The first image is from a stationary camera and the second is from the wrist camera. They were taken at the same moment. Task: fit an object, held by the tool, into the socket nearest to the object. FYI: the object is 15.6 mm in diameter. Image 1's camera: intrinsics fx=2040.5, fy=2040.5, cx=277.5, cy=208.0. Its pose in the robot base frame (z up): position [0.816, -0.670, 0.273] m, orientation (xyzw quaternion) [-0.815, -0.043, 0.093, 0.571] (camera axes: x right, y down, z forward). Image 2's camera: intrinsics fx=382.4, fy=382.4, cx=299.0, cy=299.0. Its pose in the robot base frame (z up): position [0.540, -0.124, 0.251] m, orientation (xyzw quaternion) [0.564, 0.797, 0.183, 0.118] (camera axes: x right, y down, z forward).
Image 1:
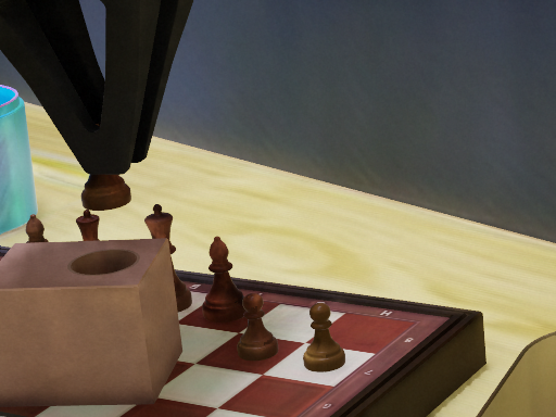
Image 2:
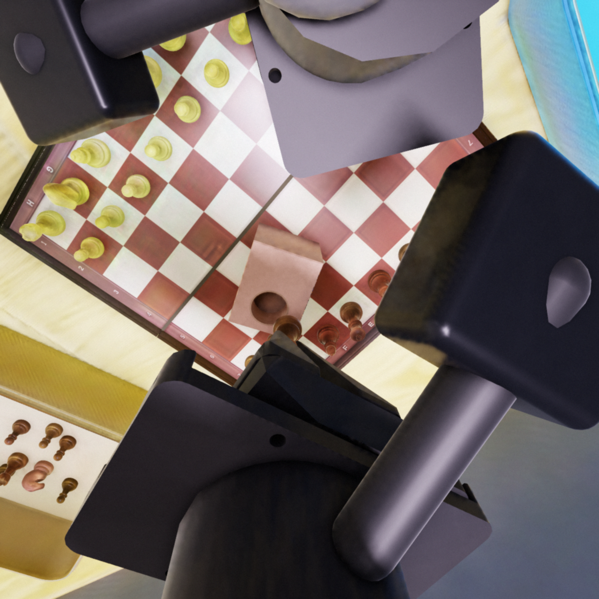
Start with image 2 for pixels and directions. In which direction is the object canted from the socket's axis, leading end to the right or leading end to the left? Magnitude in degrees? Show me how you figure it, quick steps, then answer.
Leading end at (287,327)
10 mm back along its center line: (287,336)
If it were straight, that would be at (287,337)
The difference has a component of 0.4 px to the right
At about 1.94 px/mm, that's 0.4 / 1.94 = 0.2 mm
Its back end leans asin(0.2 / 10) = 1° that way, so its leading end points to the left
Answer: 1° left
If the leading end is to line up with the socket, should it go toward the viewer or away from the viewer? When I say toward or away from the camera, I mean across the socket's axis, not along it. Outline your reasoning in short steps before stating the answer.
Image 2: leading end at (287,327), socket at (269,308)
Image 1: leading end at (107,203), socket at (103,262)
Let g be the gap along the axis, d the offset away from image 2's camera, and s the offset to the right in image 2
s ≈ 10.8 mm
In image 2 it looks 9.1 mm out along the axis: 0.45 g + 0.89 d - 0.05 s = 9.1
In image 1 it looks 18.1 mm out along the axis: 0.94 g - 0.02 d + 0.34 s = 18.1
Solving: g = 15.4 mm, d = 3.0 mm
Answer: toward
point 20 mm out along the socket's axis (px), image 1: (95,201)
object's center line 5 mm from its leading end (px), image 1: (104,187)
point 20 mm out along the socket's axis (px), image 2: (267,325)
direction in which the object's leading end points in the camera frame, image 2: [-0.04, -0.42, 0.91]
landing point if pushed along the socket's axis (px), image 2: (287,314)
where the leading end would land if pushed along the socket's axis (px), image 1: (113,248)
